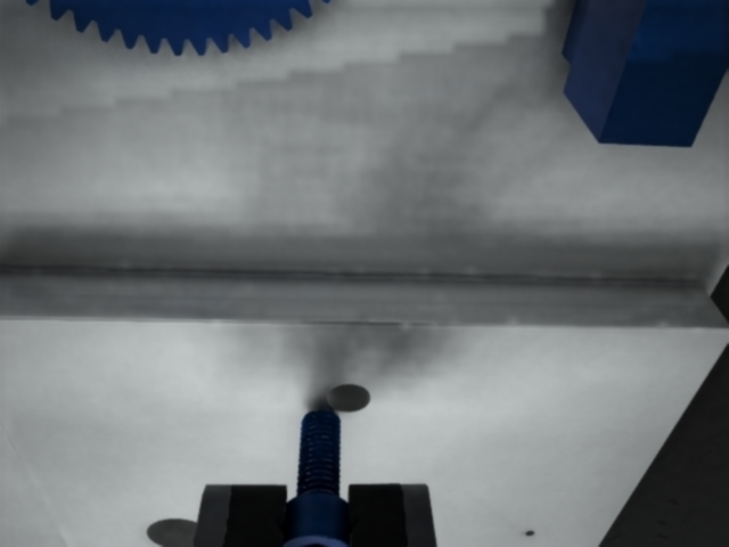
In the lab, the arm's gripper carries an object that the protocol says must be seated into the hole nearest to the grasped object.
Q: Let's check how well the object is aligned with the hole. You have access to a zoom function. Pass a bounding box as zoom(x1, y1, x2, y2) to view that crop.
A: zoom(210, 307, 450, 547)
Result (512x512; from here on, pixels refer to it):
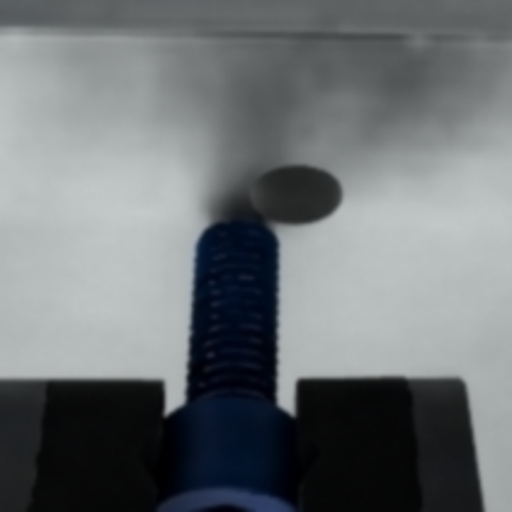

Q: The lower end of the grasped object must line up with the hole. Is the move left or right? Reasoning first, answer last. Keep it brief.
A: Leading end at (237, 242), hole at (296, 196)
Gap along the axis ≈ 2.4 mm
Pushed straight in, it lands at (238, 222)
Its miss has a component of 58.3 px left
Scale that way ≈ 10.01 px/mm
Offset = 58.3 / 10.01 = 5.8 mm
Answer: Right

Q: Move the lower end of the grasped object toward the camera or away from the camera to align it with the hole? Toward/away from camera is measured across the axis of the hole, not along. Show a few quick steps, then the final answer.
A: Leading end at (237, 242), hole at (296, 196)
Gap along the axis ≈ 2.4 mm
Pushed straight in, it lands at (238, 222)
Its miss has a component of 25.9 px away from the camera
Scale that way ≈ 6.27 px/mm
Offset = 25.9 / 6.27 = 4.1 mm
Answer: Toward

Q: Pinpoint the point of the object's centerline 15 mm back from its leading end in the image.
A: (232, 378)

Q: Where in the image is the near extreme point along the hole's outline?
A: (297, 166)

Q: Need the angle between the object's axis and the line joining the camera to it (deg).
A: 53 degrees

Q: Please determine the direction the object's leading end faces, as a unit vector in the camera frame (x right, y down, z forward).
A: [-0.02, -0.63, 0.77]

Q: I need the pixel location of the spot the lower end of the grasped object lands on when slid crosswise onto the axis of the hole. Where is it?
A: (297, 216)
